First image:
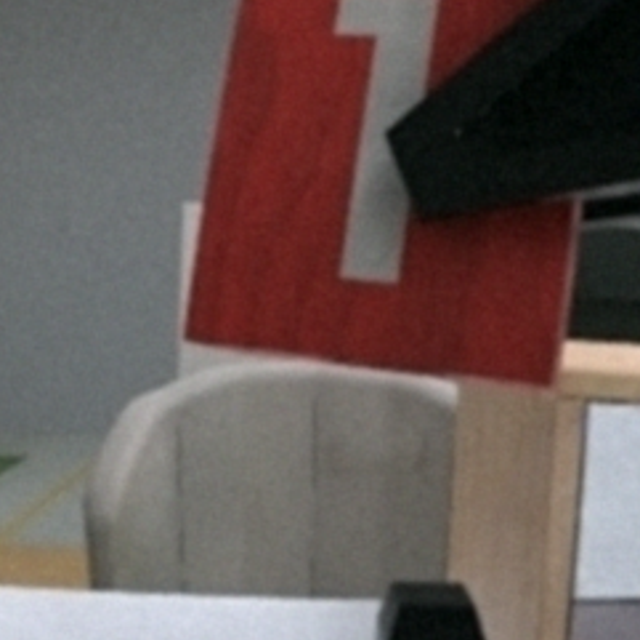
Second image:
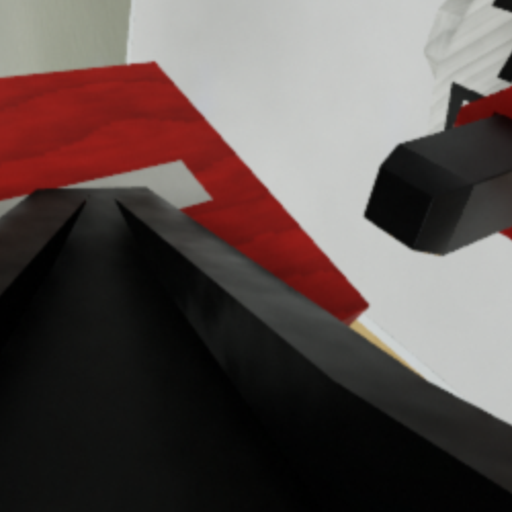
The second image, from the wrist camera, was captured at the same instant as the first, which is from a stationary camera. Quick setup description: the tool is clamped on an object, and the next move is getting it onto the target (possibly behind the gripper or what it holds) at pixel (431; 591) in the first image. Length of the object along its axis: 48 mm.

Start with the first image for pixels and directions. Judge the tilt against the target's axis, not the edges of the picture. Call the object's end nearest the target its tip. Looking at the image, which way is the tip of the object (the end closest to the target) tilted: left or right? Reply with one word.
left
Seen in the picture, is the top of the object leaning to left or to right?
right
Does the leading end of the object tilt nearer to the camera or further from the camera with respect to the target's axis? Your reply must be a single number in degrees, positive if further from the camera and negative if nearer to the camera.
-7
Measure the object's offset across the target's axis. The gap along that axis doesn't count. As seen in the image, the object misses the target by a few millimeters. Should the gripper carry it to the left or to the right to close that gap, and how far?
To the right, 7.3 mm
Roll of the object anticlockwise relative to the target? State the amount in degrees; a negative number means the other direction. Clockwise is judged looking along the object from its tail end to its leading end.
-13
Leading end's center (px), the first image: [377, 367]
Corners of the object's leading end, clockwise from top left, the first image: [180, 340], [552, 387], [557, 394], [243, 354]
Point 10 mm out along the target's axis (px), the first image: [435, 508]
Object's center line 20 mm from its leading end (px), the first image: [401, 194]
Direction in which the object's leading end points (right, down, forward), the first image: [-0.13, 0.99, 0.05]
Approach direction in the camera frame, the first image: [-0.04, 0.98, 0.17]
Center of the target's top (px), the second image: [395, 207]
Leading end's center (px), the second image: [214, 218]
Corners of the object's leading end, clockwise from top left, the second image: [155, 59], [372, 304], [279, 391], [110, 161]
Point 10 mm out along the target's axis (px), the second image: [343, 225]
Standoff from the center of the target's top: 25.7 mm
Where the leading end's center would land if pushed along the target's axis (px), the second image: [357, 173]
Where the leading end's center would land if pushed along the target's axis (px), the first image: [369, 588]
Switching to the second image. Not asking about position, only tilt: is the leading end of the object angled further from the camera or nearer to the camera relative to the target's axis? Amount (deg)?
Further, 8 degrees
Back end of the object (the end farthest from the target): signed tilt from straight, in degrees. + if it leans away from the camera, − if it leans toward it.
-8°
